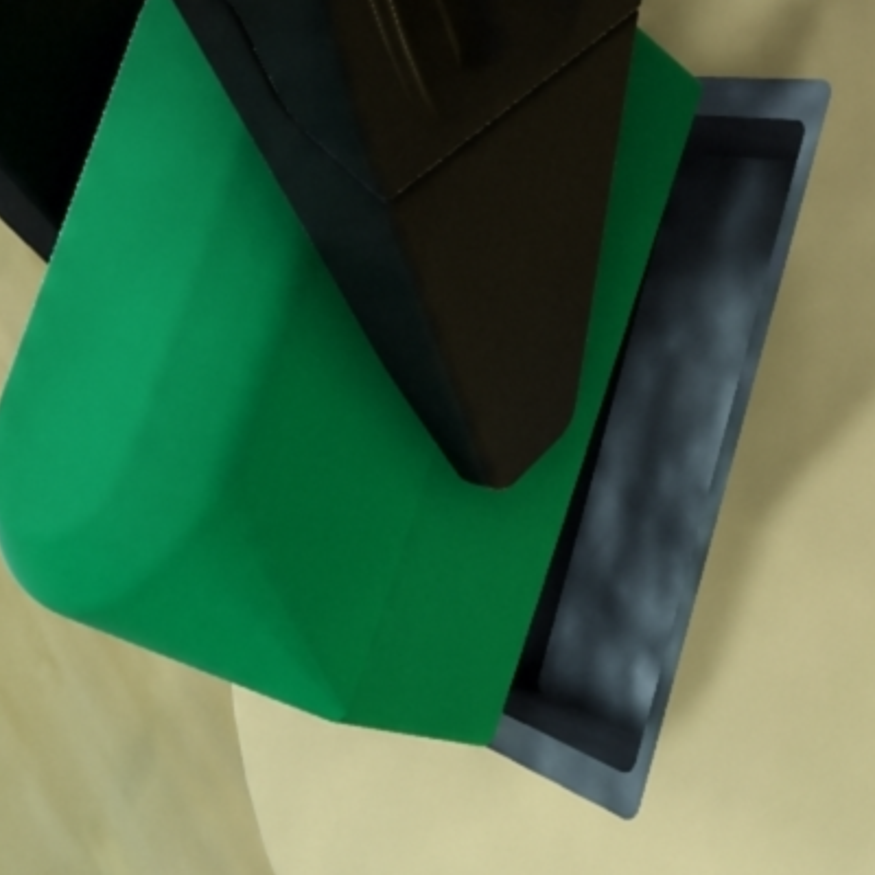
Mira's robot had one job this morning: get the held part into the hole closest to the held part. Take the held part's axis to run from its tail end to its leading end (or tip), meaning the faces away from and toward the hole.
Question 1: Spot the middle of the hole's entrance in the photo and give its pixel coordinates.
[608, 420]
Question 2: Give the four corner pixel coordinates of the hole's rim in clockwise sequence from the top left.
[587, 109], [808, 120], [631, 777], [434, 680]
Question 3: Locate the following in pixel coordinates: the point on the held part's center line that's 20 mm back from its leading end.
[325, 309]
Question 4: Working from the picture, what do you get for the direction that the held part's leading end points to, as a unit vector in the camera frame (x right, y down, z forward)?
[0.50, 0.24, 0.83]
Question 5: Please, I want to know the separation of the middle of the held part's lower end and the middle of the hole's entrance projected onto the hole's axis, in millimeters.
17.6 mm
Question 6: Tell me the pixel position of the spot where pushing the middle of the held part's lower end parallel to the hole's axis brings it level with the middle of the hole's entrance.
[606, 416]
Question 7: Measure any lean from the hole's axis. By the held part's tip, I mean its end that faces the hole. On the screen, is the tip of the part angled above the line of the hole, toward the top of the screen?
No
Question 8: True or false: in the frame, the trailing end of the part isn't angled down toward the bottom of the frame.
True
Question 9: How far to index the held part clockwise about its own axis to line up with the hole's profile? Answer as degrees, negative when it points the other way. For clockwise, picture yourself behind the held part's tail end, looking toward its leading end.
2
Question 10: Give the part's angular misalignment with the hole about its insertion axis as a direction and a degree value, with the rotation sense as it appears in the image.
anticlockwise 2 deg
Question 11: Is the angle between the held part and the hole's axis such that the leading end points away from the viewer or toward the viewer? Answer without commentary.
Away
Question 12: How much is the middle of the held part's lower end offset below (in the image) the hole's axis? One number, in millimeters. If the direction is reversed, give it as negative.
-0.3
